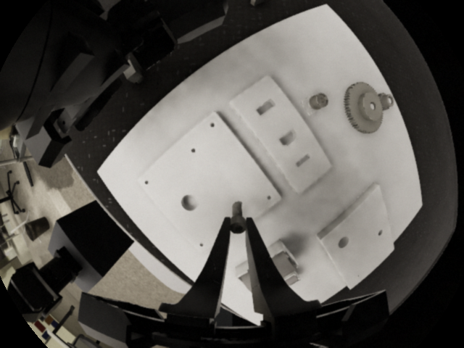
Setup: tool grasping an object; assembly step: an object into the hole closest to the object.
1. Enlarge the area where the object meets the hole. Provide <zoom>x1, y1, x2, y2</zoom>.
<zoom>170, 160, 270, 260</zoom>
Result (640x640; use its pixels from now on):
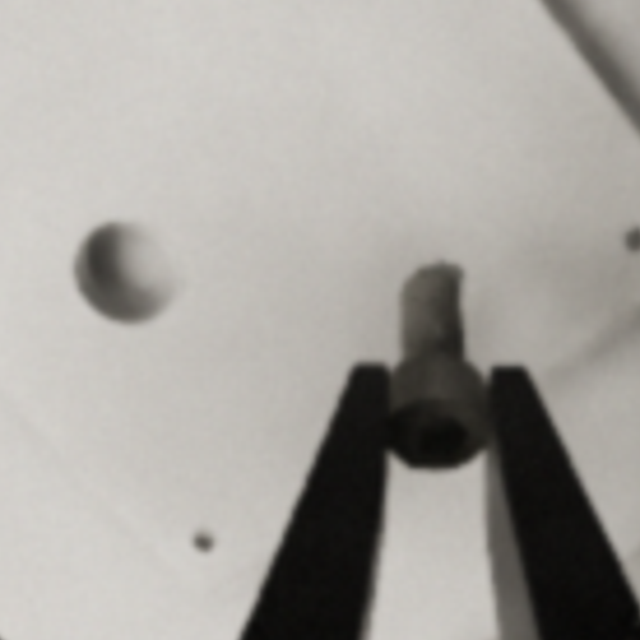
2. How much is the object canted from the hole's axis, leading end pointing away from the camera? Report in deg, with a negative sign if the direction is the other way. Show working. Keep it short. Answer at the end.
If it were straight, the object would be seen about 21° from end-on
It's seen about 37° from end-on
Its back end leans 37 - 21 = 16° farther from the camera, so its leading end points closer to the camera
Final answer: -16
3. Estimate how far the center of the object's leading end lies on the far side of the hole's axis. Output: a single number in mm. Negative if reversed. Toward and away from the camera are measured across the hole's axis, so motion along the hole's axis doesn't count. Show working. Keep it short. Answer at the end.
Leading end at (429, 291), hole at (439, 288)
Gap along the axis ≈ 20.1 mm
Pushed straight in, it lands at (426, 245)
Its miss has a component of 44.0 px closer to the camera
Scale that way ≈ 6.02 px/mm
Offset = 44.0 / 6.02 = 7.3 mm
Final answer: -7.3
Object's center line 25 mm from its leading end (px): (436, 416)
